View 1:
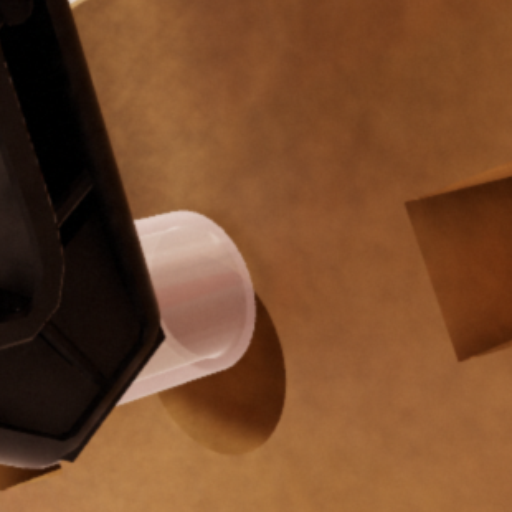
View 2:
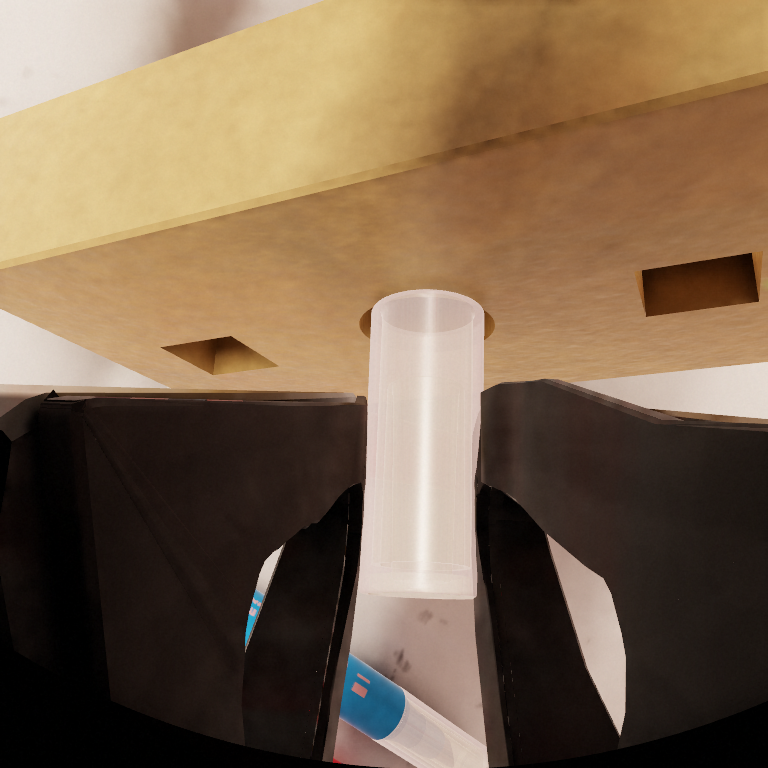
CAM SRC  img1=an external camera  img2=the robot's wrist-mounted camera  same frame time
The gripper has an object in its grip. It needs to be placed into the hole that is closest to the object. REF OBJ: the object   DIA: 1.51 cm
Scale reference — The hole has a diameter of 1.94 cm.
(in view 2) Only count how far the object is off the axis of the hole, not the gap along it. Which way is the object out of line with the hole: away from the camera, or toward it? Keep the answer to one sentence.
It is out of line toward the camera.

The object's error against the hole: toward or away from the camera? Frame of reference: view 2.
Toward

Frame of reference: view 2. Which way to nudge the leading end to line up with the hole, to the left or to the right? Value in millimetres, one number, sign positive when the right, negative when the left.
-0.1

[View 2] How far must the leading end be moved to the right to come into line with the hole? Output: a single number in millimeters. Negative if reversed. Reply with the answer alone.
-0.1
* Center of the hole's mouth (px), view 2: (426, 327)
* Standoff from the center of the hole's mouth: 1.0 mm
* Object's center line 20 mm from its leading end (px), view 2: (424, 459)
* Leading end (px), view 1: (197, 291)
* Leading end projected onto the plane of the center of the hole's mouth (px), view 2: (427, 307)
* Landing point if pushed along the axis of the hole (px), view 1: (206, 289)
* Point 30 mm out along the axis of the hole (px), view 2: (422, 538)
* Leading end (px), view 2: (427, 314)
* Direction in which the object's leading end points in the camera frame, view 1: [0.53, -0.22, 0.82]
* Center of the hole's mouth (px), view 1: (211, 356)
